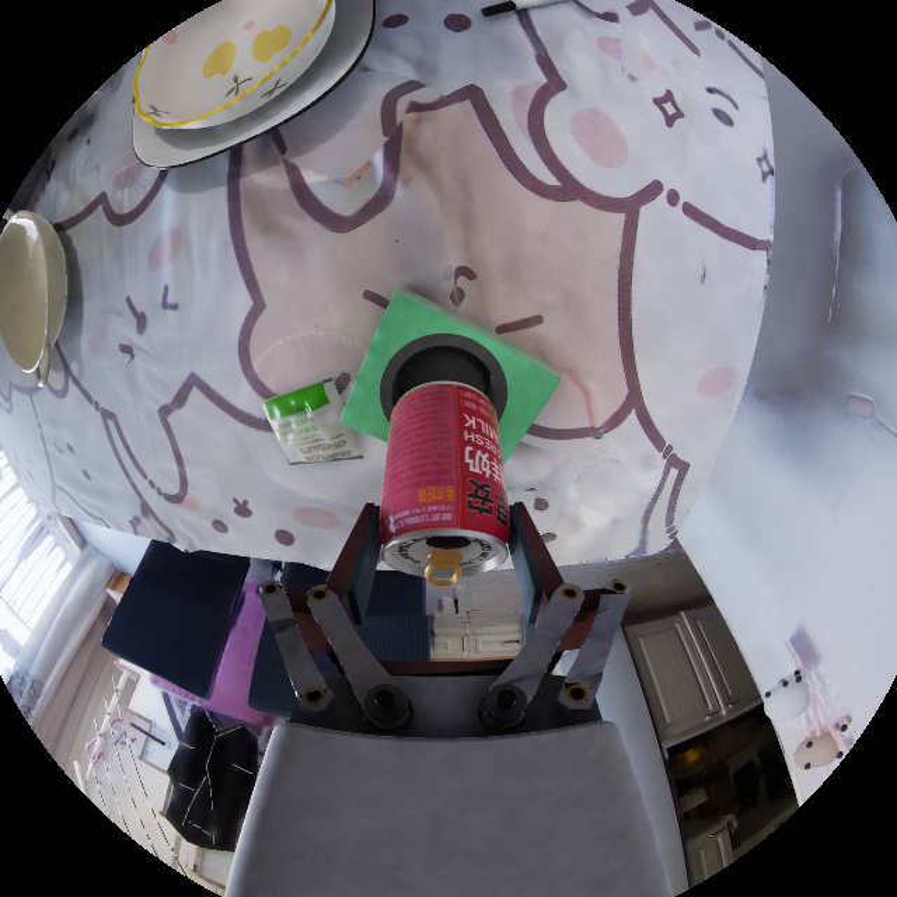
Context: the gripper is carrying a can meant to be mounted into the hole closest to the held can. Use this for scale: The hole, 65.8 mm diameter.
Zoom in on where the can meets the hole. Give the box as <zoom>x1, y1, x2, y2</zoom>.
<zoom>330, 270, 730, 670</zoom>
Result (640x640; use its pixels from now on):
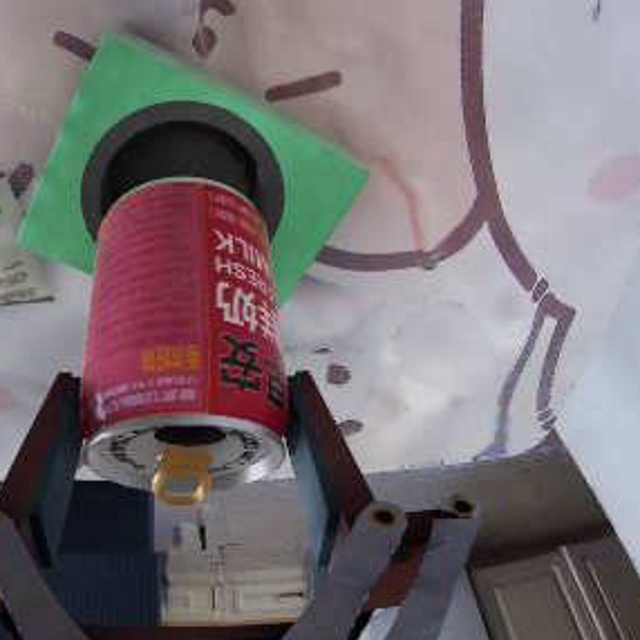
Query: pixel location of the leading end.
[182, 238]
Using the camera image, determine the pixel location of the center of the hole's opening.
[182, 201]
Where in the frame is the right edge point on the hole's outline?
[265, 201]
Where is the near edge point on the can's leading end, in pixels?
[182, 176]
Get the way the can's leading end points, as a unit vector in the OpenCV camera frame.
[-0.01, -0.78, 0.62]
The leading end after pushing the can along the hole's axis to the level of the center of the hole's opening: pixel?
[182, 224]
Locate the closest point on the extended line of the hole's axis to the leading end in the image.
[182, 214]
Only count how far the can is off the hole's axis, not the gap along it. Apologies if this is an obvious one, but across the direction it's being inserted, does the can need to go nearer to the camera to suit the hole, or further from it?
nearer
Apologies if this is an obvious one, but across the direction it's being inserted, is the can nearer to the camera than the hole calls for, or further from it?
further
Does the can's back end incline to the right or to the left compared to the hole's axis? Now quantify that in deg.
left, 0.2°
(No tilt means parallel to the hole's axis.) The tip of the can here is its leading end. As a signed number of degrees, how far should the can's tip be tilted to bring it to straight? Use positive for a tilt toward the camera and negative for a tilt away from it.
-20.4°
